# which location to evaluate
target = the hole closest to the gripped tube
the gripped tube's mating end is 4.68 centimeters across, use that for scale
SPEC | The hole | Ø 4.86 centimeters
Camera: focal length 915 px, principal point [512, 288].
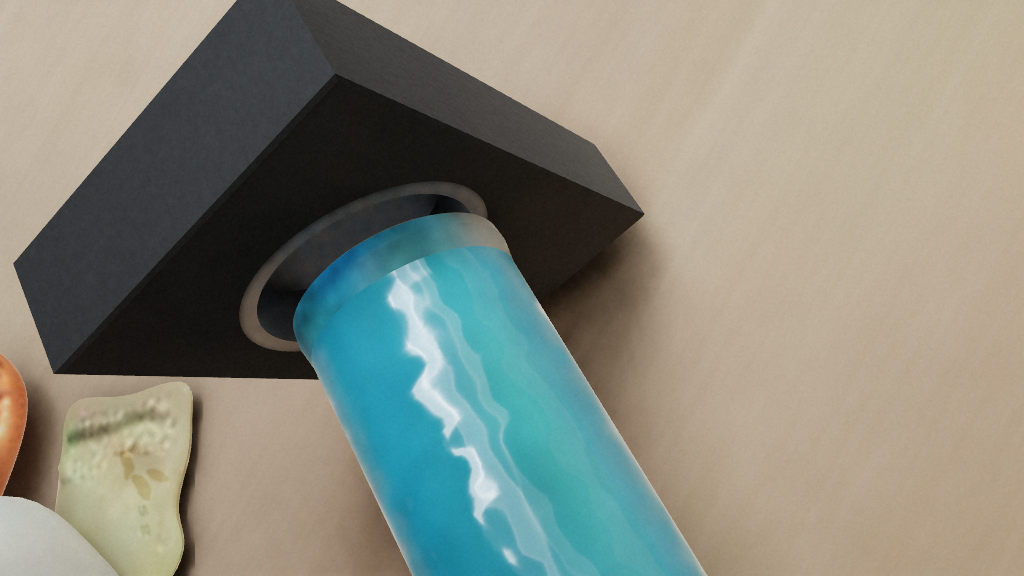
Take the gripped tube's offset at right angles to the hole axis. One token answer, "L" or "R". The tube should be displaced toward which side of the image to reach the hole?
L
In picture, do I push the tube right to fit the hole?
No
